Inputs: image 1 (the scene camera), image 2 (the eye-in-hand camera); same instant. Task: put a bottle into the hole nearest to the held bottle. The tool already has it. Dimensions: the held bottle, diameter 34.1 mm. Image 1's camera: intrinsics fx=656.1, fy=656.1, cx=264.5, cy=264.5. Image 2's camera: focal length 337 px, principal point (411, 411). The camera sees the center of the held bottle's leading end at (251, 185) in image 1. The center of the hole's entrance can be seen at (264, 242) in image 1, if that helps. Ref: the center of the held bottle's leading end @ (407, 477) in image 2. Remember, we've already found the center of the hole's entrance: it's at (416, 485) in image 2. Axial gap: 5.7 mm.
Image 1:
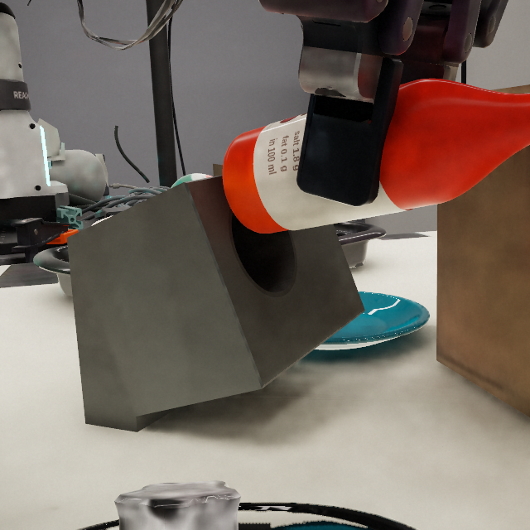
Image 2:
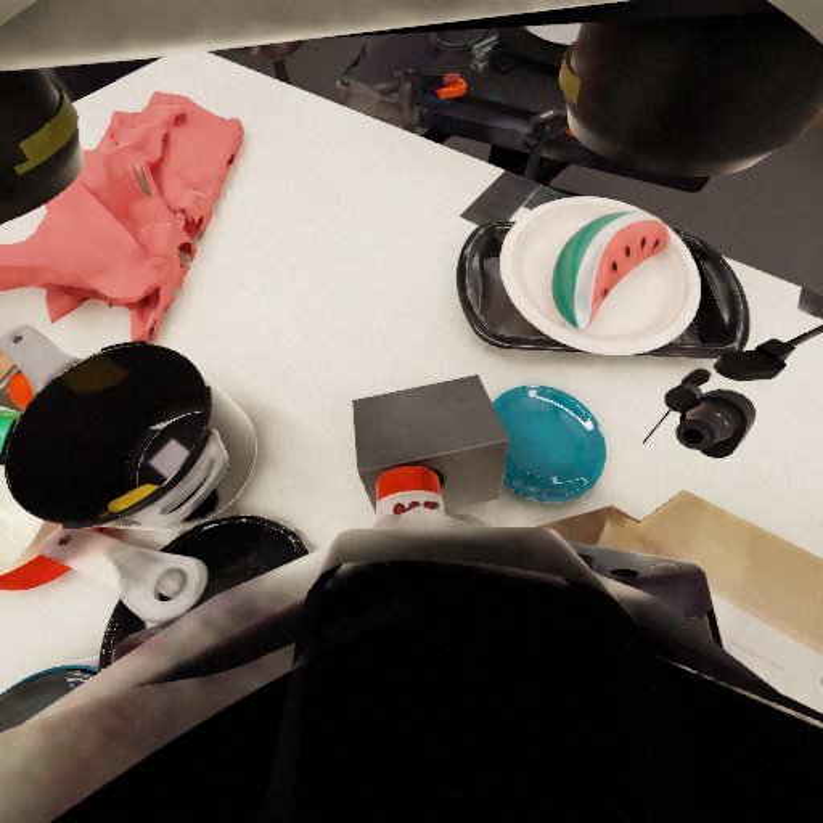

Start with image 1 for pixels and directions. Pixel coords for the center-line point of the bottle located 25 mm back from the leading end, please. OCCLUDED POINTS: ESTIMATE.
(315, 169)
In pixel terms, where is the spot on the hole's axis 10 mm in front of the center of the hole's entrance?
(288, 234)
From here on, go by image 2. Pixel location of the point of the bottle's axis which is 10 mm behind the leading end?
(408, 495)
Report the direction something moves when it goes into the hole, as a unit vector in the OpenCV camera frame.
[-0.17, -0.71, 0.68]
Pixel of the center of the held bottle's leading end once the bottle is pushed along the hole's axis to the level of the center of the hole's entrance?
(405, 468)
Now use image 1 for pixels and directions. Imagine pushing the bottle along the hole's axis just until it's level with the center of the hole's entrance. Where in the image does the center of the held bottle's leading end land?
(238, 191)
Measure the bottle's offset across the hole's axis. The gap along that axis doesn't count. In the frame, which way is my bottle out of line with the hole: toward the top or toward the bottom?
top
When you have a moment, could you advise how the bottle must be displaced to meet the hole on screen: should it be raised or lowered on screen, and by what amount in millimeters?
Lowered, 19.4 mm
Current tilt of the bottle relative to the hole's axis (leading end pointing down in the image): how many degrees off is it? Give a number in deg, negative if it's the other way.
-8
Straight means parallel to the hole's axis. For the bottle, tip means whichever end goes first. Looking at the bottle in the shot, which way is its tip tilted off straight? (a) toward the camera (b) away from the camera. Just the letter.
b
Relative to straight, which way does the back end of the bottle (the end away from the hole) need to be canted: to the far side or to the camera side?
Far side
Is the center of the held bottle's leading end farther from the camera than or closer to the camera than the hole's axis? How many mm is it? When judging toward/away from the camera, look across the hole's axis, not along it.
3.4 mm closer
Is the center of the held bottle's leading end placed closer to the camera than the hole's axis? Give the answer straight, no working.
yes
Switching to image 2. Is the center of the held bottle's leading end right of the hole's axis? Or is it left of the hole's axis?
left
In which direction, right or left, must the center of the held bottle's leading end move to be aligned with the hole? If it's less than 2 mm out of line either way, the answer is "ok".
right
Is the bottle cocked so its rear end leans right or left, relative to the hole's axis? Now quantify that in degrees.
5° left
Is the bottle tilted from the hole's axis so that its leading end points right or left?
right
